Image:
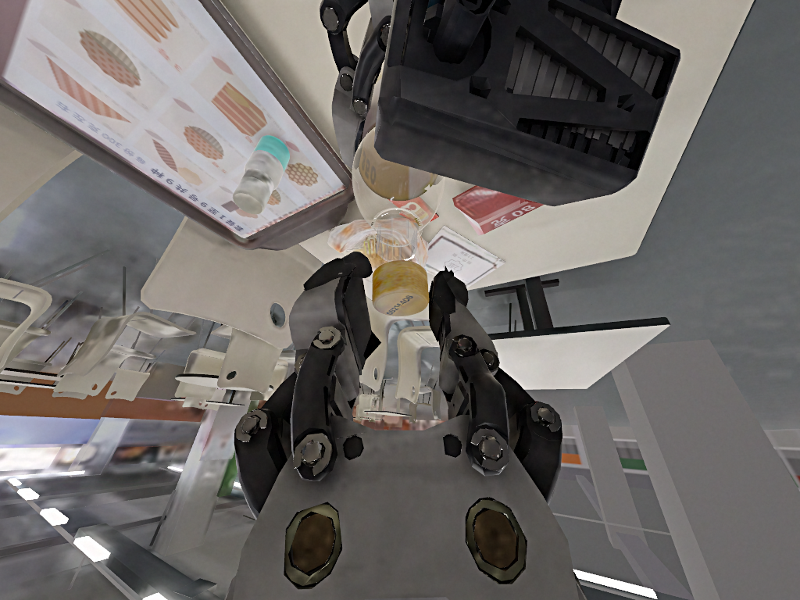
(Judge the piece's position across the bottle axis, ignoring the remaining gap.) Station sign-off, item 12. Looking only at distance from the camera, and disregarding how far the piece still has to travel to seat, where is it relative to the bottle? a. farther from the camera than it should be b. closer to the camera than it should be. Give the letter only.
a
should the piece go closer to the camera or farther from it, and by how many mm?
closer to the camera, 3 mm
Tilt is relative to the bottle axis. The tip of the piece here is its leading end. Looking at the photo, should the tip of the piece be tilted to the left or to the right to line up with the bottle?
To the right.
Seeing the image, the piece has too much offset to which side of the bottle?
The right
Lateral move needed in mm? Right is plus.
-3 mm
